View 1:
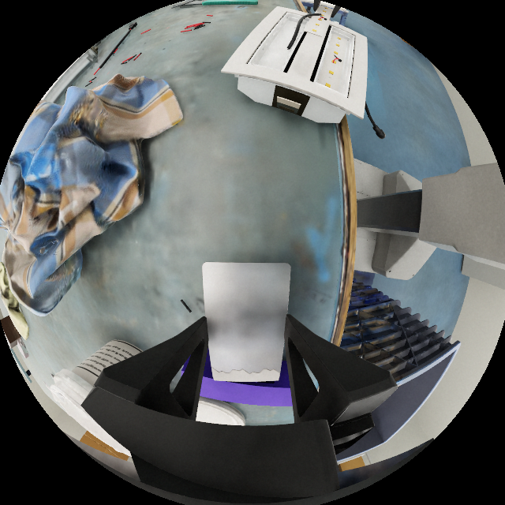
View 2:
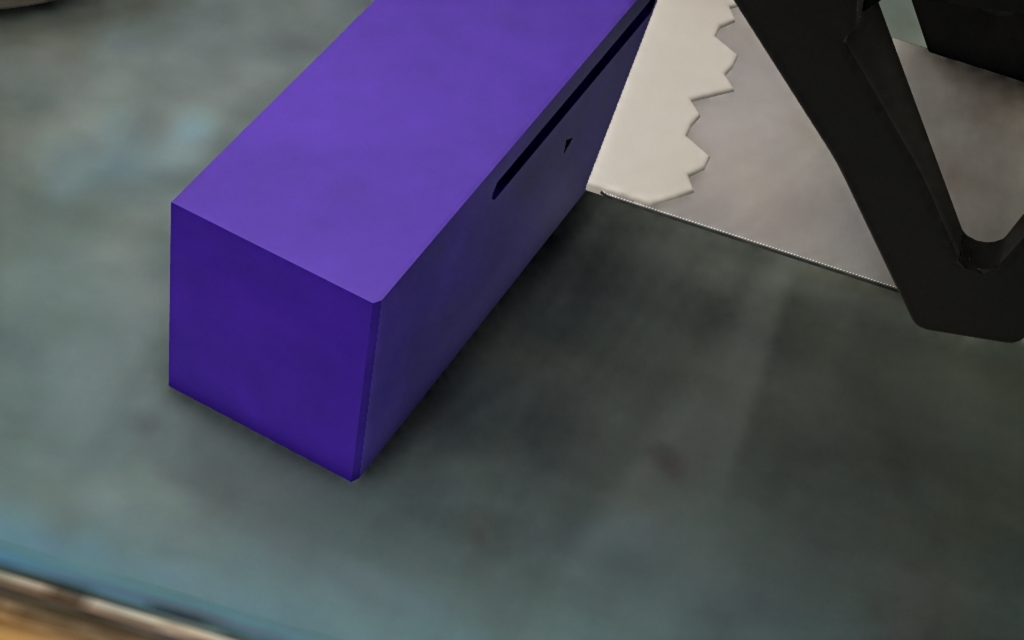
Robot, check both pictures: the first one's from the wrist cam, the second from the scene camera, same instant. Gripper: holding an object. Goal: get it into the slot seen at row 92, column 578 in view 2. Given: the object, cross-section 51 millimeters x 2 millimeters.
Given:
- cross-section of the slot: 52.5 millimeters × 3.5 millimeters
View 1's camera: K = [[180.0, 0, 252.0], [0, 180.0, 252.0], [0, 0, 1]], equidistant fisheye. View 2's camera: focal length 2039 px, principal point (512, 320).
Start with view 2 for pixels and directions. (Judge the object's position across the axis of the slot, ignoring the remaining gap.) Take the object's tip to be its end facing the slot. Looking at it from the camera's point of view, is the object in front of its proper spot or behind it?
front
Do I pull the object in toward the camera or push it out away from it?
Push it out away from the camera, 5.5 mm.
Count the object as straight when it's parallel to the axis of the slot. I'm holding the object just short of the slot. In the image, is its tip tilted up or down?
Down
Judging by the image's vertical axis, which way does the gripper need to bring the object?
Down
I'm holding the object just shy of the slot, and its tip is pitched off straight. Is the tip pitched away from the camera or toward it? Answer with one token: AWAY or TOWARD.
TOWARD
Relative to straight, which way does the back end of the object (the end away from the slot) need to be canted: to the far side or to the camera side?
Camera side
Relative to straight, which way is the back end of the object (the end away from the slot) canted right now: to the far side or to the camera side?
Far side
